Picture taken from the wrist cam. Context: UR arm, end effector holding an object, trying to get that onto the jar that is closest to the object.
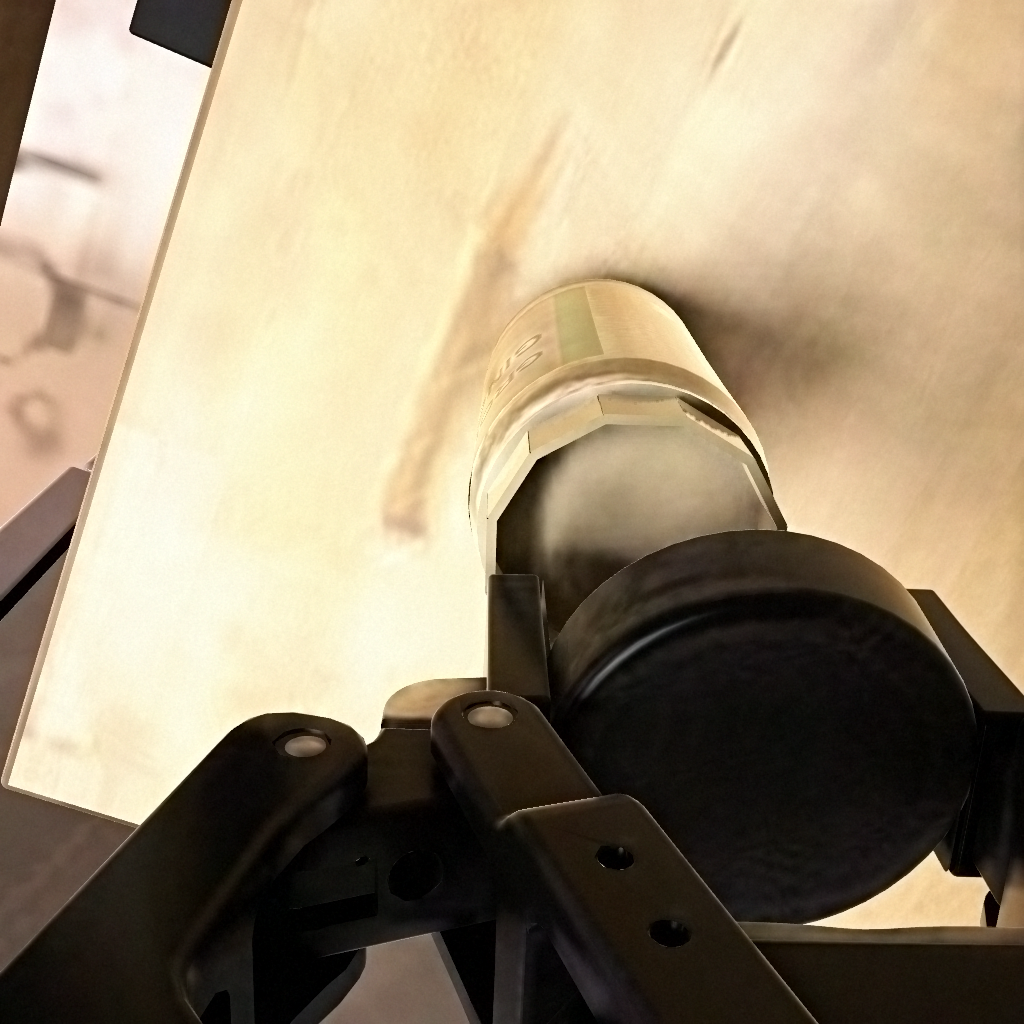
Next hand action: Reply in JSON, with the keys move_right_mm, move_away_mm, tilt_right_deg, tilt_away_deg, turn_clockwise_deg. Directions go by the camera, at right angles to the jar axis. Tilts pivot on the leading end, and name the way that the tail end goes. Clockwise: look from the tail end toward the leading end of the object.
{"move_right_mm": -6.6, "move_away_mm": -11.2, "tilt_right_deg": 3, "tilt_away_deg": -7, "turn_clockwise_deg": 0}
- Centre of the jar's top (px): [634, 560]
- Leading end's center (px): [736, 700]
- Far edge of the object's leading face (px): [784, 843]
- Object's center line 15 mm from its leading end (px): [760, 780]
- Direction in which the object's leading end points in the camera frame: [-0.01, -0.45, 0.89]
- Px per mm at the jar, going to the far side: 6.6
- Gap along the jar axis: 25 mm
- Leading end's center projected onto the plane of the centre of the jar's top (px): [702, 613]
